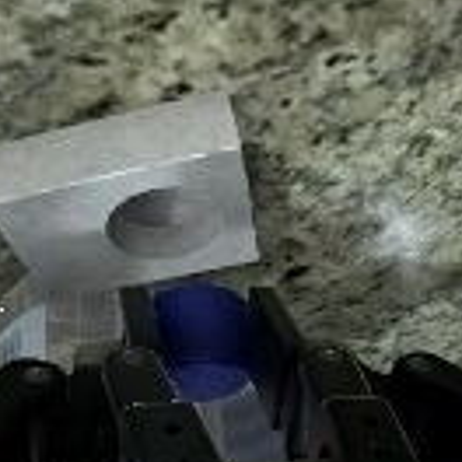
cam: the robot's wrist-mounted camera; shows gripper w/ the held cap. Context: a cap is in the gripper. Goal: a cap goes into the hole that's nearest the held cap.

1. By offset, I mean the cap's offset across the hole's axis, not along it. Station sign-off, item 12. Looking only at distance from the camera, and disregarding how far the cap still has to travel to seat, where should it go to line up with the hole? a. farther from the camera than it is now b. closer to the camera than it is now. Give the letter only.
a

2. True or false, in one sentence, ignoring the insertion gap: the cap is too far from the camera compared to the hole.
False, it is not too far from the camera.

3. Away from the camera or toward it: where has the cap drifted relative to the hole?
Toward it

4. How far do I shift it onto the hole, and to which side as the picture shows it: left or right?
5.1 mm to the left
